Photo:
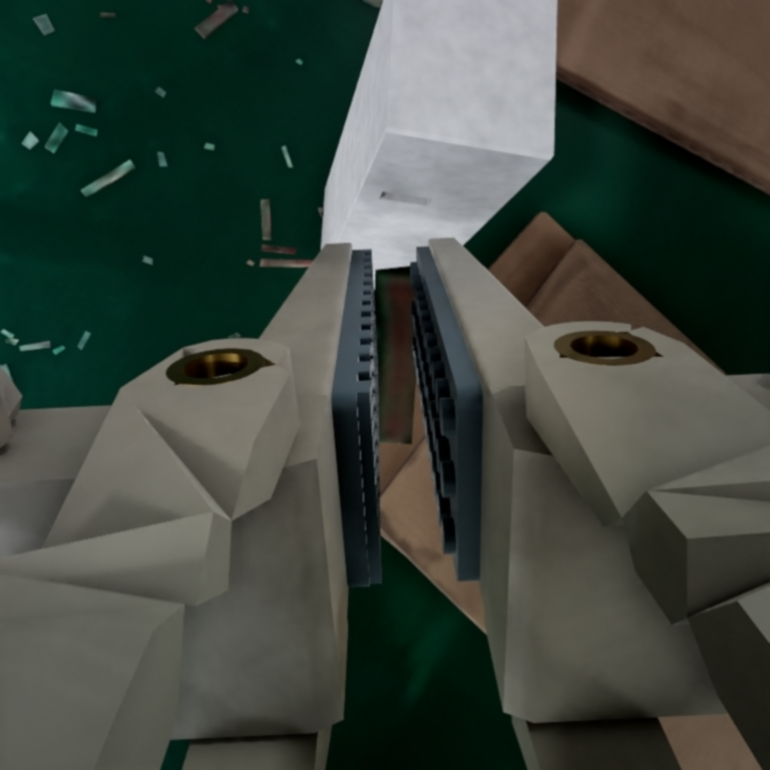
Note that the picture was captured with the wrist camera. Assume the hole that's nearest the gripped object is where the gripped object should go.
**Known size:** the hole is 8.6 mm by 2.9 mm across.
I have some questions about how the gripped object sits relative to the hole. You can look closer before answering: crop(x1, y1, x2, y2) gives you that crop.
crop(290, 140, 590, 440)
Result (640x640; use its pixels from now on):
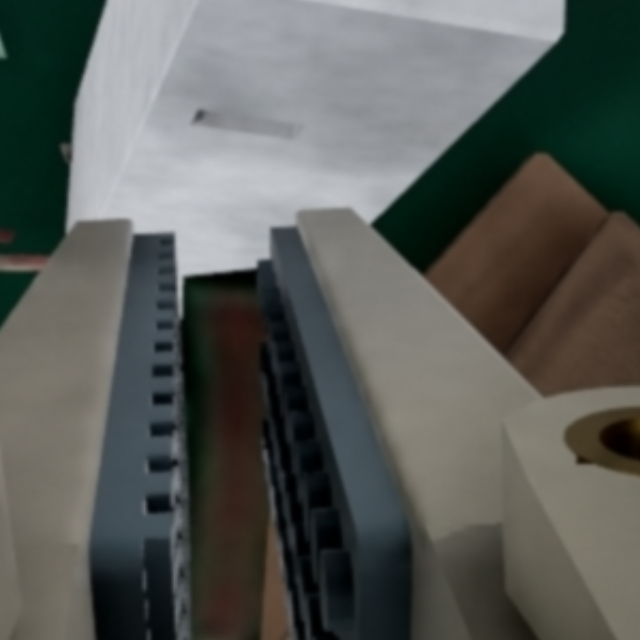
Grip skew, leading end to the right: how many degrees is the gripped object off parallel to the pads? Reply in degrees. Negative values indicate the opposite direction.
6
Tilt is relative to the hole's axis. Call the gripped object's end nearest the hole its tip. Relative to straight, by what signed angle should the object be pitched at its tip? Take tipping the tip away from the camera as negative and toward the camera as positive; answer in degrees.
-6°
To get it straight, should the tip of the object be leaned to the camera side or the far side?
Lean it 6° to the far side.
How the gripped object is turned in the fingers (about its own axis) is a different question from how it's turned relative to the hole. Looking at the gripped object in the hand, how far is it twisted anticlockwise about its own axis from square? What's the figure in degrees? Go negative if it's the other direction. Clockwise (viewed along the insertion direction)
-1
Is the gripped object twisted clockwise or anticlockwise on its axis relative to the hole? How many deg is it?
12 deg anticlockwise
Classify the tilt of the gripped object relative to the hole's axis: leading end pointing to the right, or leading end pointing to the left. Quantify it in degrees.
0 deg
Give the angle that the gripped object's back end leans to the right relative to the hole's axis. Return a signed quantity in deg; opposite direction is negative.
0
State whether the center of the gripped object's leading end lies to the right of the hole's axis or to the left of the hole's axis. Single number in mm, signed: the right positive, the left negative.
-0.5
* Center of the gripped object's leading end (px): (234, 264)
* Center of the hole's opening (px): (247, 125)
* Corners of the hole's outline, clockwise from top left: (198, 109), (305, 125), (294, 139), (190, 124)
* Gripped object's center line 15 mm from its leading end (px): (223, 457)
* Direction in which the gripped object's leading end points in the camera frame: [0.05, -1.00, 0.03]
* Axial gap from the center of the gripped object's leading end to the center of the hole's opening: 11.4 mm
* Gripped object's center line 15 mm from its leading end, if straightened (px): (223, 454)
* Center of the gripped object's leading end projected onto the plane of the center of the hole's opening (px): (241, 124)
